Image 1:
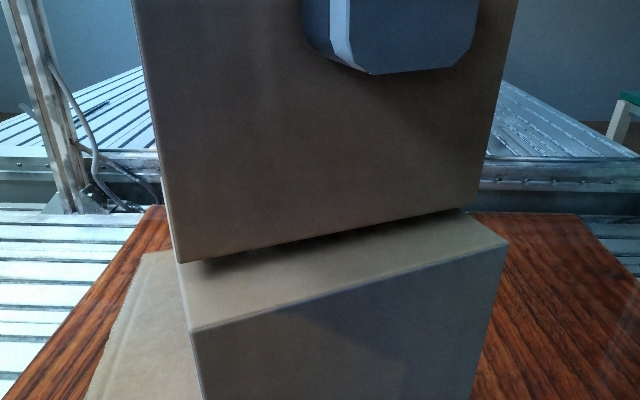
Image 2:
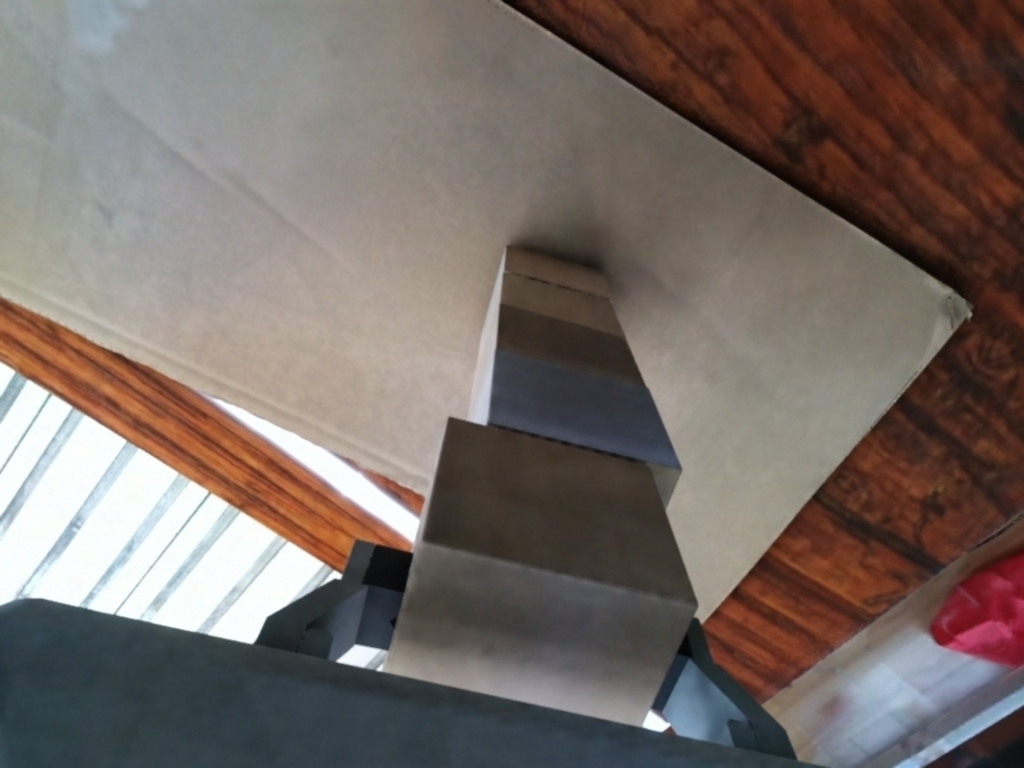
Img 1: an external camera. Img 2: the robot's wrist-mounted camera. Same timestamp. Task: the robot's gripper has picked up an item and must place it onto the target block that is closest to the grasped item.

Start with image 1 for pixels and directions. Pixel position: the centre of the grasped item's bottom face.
(295, 171)

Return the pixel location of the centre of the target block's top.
(310, 203)

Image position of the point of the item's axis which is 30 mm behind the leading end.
(294, 40)

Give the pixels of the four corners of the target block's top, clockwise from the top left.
(158, 175), (365, 144), (512, 241), (187, 333)

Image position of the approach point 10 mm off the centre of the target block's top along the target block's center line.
(309, 162)

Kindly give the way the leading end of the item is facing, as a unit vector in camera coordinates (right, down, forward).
[-0.02, 0.89, 0.46]

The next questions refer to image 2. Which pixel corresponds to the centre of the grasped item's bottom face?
(521, 529)

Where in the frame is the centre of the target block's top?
(556, 532)

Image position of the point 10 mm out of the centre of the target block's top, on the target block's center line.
(557, 552)

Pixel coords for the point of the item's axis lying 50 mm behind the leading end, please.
(523, 653)

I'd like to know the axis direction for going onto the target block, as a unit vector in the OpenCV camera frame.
[0.01, -0.39, 0.92]

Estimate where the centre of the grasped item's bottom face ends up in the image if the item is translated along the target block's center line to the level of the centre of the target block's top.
(521, 522)

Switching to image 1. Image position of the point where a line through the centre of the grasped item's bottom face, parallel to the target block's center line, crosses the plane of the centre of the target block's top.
(295, 183)

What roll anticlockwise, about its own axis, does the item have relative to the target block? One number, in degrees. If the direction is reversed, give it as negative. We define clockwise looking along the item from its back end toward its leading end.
-1

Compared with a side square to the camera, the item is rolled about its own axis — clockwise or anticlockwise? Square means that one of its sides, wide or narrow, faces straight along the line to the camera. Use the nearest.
Anticlockwise

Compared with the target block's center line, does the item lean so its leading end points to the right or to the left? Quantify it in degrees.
Left, 1°

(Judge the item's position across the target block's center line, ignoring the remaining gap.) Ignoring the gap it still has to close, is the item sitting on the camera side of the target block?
No

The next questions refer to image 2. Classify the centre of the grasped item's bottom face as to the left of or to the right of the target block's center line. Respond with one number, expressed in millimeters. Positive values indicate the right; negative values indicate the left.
-10.3
